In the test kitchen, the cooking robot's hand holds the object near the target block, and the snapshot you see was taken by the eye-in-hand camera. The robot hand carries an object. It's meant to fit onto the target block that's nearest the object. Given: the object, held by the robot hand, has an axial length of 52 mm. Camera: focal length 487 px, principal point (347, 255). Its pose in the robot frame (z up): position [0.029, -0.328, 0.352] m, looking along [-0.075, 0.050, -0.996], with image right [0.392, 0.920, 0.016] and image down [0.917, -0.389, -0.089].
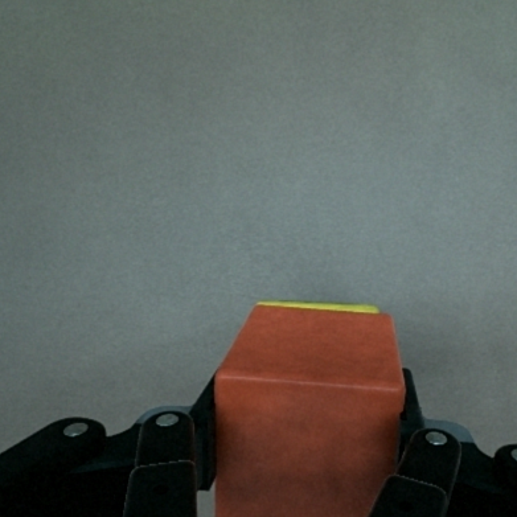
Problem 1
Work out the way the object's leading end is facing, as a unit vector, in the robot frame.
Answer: [-0.30, 0.16, -0.94]
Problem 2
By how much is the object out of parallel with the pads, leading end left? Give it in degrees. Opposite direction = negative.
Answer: 1
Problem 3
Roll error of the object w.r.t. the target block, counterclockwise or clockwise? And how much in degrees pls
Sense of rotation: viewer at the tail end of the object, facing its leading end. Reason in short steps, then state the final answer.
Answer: Across its leading end, its midline runs from (252, 366) to (385, 375)
Matched to the target block, that would run from (252, 368) to (386, 374)
So it's rolled about 2° clockwise
Answer: 2° clockwise
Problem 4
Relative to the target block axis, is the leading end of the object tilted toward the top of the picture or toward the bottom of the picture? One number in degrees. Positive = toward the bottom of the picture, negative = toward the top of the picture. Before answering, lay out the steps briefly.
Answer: Leading end at (319, 371)
50 mm back along its center line: (305, 459)
If it were straight, that would be at (311, 398)
The difference has a component of 64.2 px toward the bottom of the picture
At about 3.78 px/mm, that's 64.2 / 3.78 = 17.0 mm
Its tail end leans asin(17.0 / 50) = 20° that way, so its leading end points toward the top of the picture
Answer: -20
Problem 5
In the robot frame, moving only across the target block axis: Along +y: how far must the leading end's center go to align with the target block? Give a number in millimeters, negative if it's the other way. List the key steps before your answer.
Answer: Move right ≈ -2.5 mm, along [0.39, 0.92, 0.00]
Move toward the bottom of the picture ≈ -0.5 mm, along [0.92, -0.39, 0.00]
y: -2.5 × 0.92 + -0.5 × -0.39 = -2.1 mm
Answer: -2.1
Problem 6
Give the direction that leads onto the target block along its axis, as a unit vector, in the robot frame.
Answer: [0.00, 0.00, -1.00]
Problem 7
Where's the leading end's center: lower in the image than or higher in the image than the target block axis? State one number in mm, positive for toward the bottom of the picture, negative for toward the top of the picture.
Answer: 0.5
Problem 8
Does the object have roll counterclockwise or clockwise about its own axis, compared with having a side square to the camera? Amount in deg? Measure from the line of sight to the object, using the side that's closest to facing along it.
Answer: 5° counterclockwise
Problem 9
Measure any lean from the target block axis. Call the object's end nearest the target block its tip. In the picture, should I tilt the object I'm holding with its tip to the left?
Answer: Yes
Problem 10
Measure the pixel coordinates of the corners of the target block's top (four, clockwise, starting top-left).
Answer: (255, 302), (379, 306), (374, 428), (248, 424)
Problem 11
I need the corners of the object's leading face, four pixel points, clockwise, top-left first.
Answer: (254, 302), (392, 312), (379, 434), (251, 425)
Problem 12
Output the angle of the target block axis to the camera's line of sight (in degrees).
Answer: 8
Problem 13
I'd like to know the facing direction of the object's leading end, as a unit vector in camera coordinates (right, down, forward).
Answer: [0.02, -0.25, 0.97]
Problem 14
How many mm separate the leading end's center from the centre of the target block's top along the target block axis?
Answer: Can't tell exactly from nearly end-on: about 0 to 20 mm. A side view would settle it.
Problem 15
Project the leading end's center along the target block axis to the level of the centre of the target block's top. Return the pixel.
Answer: (320, 366)
